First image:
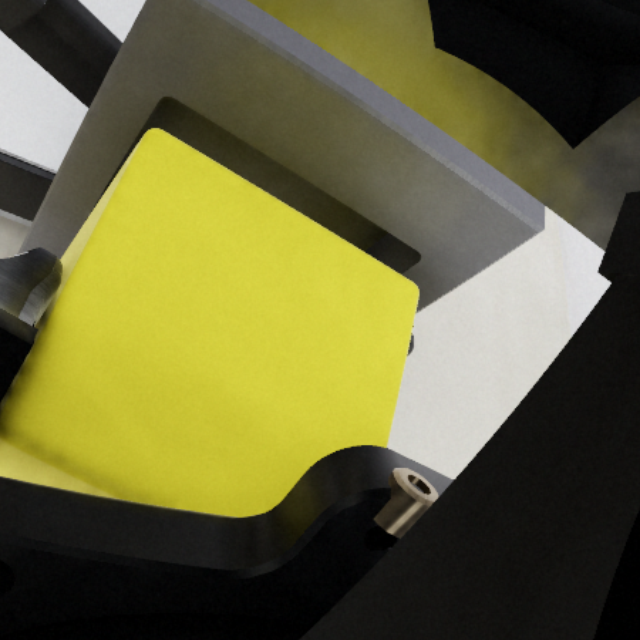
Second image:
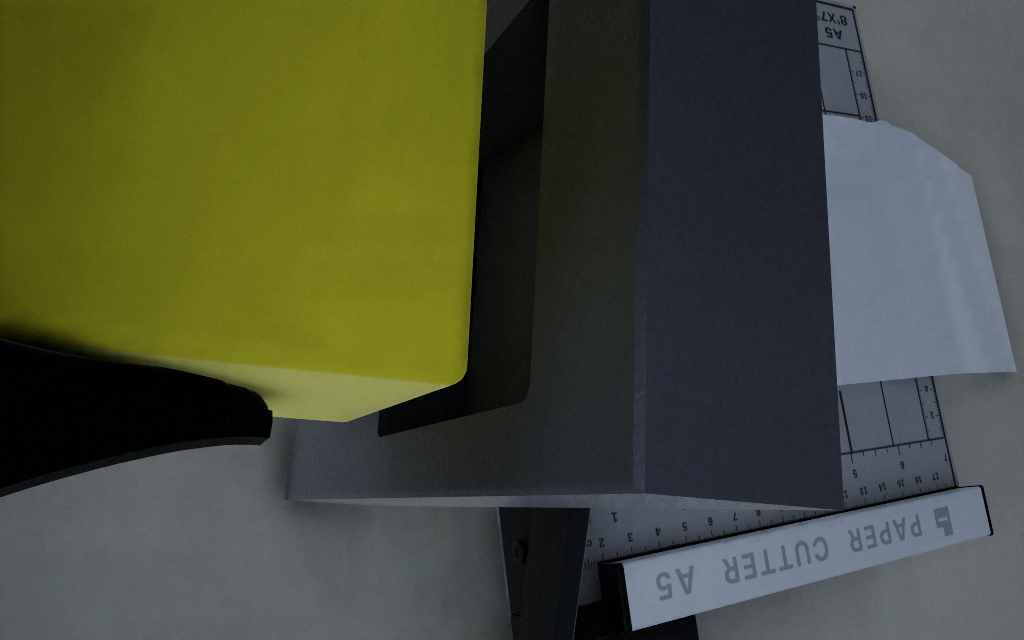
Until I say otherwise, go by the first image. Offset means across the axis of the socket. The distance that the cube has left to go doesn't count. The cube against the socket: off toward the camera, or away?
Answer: toward the camera

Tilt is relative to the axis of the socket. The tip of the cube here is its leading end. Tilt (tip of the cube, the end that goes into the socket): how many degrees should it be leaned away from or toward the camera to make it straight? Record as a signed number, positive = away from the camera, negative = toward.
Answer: 3.1°

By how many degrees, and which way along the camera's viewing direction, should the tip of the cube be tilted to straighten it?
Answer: 3.1° away from the camera
